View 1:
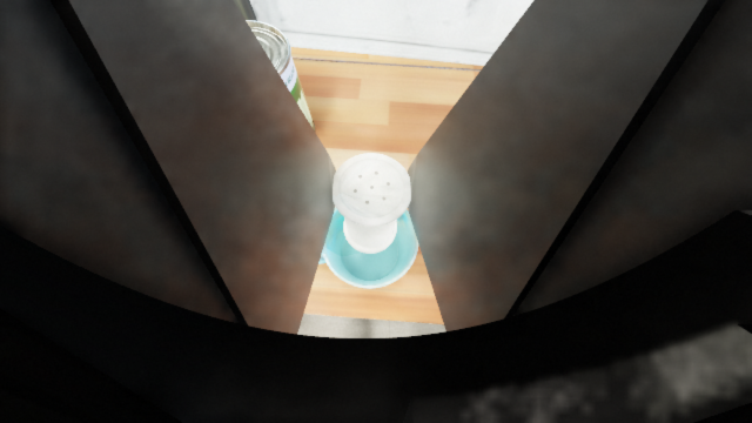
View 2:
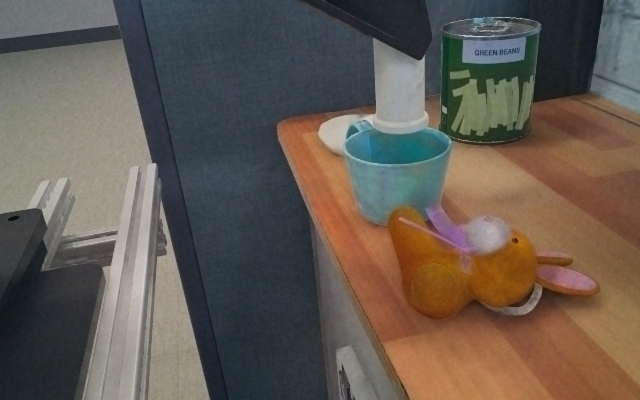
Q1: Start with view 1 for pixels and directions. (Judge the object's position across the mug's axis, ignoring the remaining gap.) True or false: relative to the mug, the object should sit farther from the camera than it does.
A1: False
